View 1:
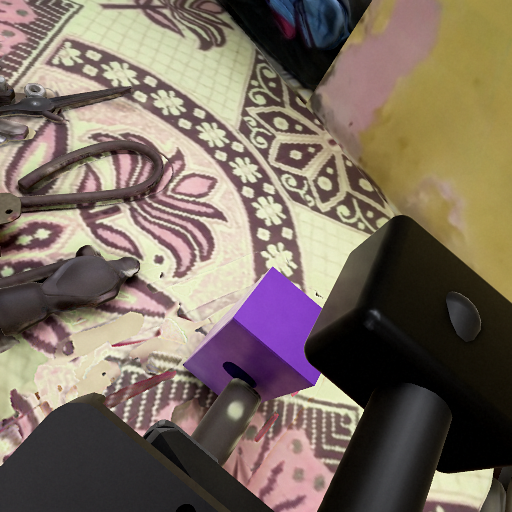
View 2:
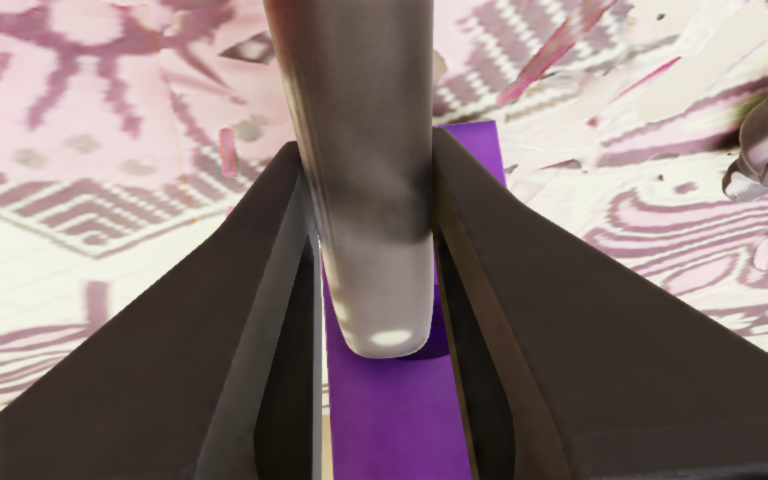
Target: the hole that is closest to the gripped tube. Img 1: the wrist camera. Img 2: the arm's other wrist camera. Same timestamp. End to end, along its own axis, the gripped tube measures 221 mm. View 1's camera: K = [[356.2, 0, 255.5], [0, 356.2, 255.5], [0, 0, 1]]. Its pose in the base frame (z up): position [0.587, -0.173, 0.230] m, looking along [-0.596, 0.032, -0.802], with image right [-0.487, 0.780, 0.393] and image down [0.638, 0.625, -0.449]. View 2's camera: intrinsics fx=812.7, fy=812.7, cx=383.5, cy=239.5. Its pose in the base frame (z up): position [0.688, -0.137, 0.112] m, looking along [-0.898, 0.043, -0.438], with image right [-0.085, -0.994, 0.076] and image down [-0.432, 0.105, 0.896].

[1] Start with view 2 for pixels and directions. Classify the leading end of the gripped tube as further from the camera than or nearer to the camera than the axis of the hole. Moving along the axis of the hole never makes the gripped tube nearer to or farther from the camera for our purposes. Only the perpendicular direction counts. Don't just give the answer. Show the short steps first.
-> View 2: leading end at (386, 325), hole at (418, 321)
View 1: leading end at (247, 388), hole at (239, 375)
Let g be the gap along the axis, d the offset away from view 2's camera, and s the offset to the right in view 2
s ≈ -6.9 mm
In view 2 it looks -0.7 mm out along the axis: 0.34 g + 0.94 d + 0.05 s = -0.7
In view 1 it looks 3.0 mm out along the axis: 0.94 g + 0.34 d - 0.07 s = 3.0
Solving: g = 3.2 mm, d = -1.5 mm
=> Nearer
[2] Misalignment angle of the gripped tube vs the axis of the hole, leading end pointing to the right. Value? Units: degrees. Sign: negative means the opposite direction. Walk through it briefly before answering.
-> Leading end at (386, 325)
50 mm back along its center line: (373, 213)
If it were straight, that would be at (372, 217)
The difference has a component of 1.3 px to the right
At about 6.3 px/mm, that's 1.3 / 6.3 = 0.2 mm
Its rear end leans asin(0.2 / 50) = 0° that way
=> 0
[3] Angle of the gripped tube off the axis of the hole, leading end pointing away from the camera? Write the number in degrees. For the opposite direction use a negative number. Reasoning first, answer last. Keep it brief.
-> If it were straight, the gripped tube would be seen about 20° from end-on
It's seen about 21° from end-on
Its rear end leans 21 - 20 = 1° further from the camera, so its leading end points nearer to the camera
=> -1
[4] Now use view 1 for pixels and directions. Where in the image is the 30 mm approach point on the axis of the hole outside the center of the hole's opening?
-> (204, 427)
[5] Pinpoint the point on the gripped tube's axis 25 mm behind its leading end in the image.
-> (218, 433)
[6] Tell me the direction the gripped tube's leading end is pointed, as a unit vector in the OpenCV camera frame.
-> [0.53, -0.62, 0.58]
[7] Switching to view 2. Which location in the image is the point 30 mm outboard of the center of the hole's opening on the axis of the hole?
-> (417, 265)
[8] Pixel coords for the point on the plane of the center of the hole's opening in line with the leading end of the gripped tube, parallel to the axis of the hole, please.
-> (387, 330)
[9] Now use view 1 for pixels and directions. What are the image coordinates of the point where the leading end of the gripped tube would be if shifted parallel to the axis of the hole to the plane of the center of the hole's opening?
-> (250, 383)
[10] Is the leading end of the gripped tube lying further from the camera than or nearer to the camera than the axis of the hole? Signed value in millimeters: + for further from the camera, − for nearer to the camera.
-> 0.1
